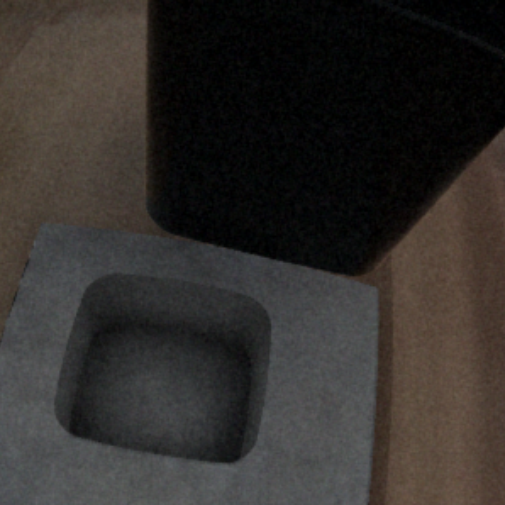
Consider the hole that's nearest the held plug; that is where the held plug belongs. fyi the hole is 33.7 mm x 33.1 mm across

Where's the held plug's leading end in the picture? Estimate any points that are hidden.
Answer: (274, 167)

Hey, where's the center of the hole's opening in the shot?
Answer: (167, 359)

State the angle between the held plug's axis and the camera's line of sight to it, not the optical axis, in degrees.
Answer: 41

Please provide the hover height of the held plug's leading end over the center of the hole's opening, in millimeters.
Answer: 30

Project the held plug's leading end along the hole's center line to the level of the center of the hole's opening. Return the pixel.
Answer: (237, 290)

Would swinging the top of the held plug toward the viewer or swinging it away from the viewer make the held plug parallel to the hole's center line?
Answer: away

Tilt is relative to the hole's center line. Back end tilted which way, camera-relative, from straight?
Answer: Toward the camera.

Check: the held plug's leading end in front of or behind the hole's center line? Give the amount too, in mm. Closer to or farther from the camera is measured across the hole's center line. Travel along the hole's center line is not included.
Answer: 17 mm behind

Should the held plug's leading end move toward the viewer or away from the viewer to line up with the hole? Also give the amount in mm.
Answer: 17 mm toward

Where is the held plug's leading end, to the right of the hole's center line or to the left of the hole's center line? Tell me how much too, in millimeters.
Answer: 9 mm right

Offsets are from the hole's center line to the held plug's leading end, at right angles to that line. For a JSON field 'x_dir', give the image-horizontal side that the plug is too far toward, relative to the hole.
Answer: right
